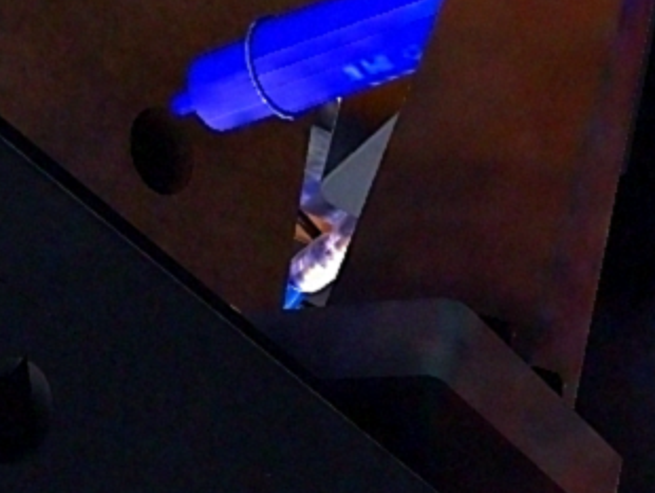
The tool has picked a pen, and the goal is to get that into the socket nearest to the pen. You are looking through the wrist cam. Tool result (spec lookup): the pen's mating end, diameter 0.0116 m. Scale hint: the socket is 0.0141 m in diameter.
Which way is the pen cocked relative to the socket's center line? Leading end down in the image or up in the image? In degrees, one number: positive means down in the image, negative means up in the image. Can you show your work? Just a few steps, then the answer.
Leading end at (173, 107)
30 mm back along its center line: (334, 50)
If it were straight, that would be at (333, 56)
The difference has a component of 4.9 px up in the image
At about 7.17 px/mm, that's 4.9 / 7.17 = 0.7 mm
Its tail end leans asin(0.7 / 30) = 1° that way, so its leading end points down in the image
=> 1
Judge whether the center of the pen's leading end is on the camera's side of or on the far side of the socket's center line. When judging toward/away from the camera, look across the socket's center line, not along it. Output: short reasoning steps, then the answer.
Leading end at (173, 107), socket at (162, 150)
Gap along the axis ≈ 7.4 mm
Pushed straight in, it lands at (137, 118)
Its miss has a component of 14.7 px towards the camera
Scale that way ≈ 4.37 px/mm
Offset = 14.7 / 4.37 = 3.4 mm
=> camera's side
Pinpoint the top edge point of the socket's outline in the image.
(149, 106)
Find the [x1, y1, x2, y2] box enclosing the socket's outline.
[130, 106, 193, 195]
